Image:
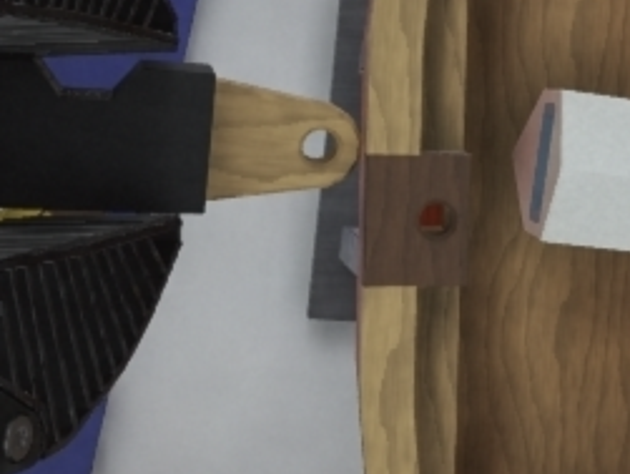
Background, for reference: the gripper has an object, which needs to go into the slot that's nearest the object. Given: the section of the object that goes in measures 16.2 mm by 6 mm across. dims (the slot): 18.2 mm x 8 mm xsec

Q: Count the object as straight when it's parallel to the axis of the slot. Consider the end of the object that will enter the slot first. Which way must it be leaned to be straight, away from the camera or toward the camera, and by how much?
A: Toward the camera, 7°
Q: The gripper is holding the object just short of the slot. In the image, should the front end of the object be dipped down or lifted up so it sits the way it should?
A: down
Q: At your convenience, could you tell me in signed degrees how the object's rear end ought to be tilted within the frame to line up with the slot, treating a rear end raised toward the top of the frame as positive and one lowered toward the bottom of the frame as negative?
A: +4°
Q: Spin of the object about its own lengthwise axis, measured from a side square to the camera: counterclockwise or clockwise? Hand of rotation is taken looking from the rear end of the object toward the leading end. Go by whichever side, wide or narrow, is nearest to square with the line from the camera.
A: Clockwise
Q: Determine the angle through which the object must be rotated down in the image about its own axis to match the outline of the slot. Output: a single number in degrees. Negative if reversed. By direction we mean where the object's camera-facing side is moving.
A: -9
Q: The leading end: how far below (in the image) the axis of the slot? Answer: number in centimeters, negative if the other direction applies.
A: 0.13
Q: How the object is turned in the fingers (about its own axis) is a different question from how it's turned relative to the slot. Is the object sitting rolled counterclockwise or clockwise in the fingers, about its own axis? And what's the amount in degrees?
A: Clockwise, 12°
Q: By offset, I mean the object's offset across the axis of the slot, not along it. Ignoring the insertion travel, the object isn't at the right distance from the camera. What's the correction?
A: Move it farther from the camera.
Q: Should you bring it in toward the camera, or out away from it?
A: Out away from it
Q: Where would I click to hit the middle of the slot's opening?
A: (542, 162)
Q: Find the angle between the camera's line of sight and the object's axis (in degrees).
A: 79°
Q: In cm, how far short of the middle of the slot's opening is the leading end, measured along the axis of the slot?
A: 3.48 cm
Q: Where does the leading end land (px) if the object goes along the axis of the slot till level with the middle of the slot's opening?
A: (562, 172)
